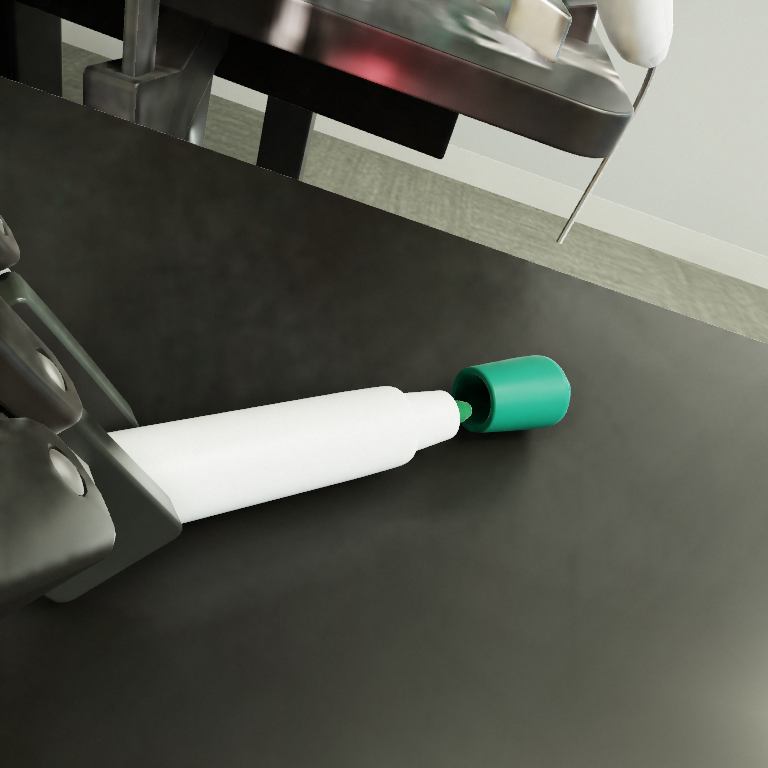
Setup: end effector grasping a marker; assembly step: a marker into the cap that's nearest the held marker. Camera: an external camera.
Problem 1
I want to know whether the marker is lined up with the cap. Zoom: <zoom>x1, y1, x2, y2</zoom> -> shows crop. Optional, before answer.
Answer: <zoom>260, 270, 520, 530</zoom>
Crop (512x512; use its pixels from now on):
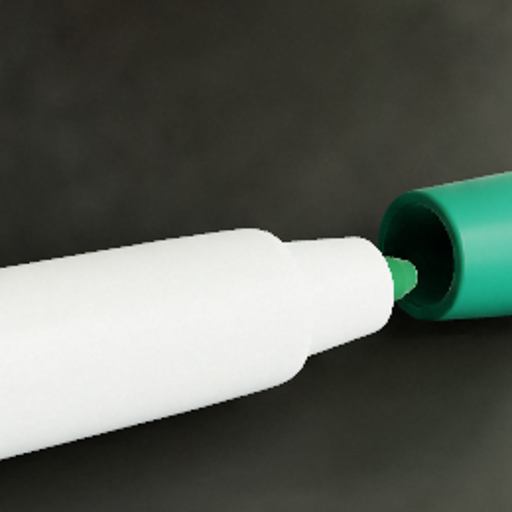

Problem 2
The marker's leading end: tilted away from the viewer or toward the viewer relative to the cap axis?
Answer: away

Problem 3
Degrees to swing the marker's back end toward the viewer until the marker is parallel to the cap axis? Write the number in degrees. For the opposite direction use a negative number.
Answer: -4

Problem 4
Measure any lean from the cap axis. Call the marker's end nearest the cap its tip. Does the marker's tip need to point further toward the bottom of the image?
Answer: Yes

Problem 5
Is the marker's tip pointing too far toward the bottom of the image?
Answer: No

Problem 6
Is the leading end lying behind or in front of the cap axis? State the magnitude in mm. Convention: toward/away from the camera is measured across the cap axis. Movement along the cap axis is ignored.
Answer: 3 mm in front

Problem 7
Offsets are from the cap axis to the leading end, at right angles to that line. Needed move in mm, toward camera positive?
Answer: -3 mm

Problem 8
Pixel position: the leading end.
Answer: [409, 274]

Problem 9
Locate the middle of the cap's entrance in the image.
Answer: [417, 256]

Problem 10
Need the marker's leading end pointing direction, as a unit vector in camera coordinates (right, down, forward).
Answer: [0.82, -0.14, 0.56]

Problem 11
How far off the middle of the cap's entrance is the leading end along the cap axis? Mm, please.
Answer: 3 mm

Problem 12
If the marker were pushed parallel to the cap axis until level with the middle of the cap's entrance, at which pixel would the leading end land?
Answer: [432, 271]

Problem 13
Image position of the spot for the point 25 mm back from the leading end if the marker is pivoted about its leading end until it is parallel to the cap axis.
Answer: [223, 299]
